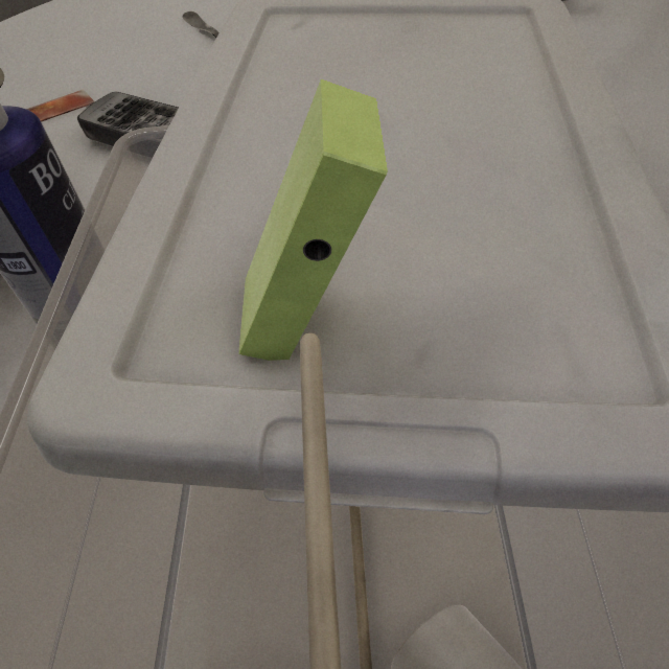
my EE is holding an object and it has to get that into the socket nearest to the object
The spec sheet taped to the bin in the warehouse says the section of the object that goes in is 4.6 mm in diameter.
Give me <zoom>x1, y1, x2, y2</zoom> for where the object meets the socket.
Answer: <zoom>150, 210, 440, 500</zoom>
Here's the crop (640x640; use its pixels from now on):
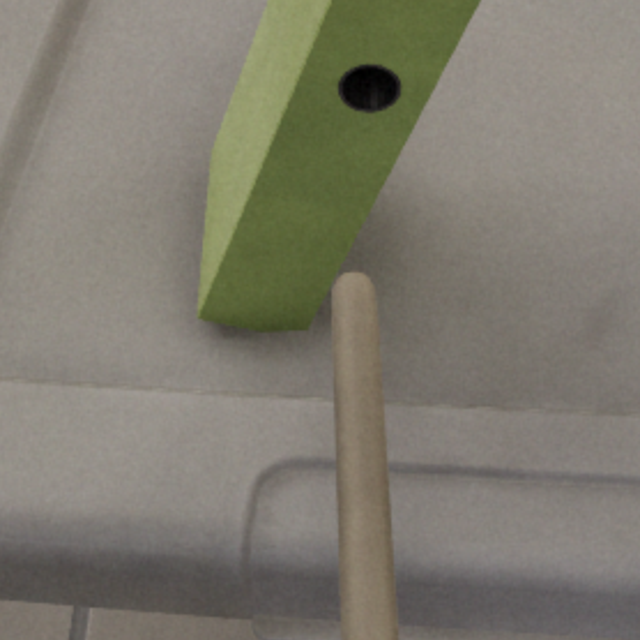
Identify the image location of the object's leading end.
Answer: (353, 281)
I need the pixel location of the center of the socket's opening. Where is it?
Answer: (369, 88)
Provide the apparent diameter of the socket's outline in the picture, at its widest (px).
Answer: 56 px
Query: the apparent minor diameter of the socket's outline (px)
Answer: 42 px
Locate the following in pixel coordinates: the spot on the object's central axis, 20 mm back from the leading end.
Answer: (361, 461)
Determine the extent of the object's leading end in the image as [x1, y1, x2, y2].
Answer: [331, 268, 374, 294]
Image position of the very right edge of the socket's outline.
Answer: (397, 88)
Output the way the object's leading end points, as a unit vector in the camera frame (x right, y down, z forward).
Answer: [-0.06, -0.80, 0.60]
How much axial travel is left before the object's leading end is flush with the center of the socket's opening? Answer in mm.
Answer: 28.2 mm
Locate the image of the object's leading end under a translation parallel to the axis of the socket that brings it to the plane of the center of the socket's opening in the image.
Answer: (351, 88)
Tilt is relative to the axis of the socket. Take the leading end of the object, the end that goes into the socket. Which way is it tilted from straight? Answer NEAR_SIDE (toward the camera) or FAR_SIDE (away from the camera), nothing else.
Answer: NEAR_SIDE
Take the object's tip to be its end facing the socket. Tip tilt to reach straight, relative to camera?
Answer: 3° away from the camera.
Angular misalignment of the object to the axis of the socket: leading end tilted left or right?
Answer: Left
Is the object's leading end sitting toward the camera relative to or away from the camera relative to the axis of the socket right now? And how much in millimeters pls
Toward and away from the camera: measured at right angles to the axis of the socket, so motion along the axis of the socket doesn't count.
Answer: 0.0 mm
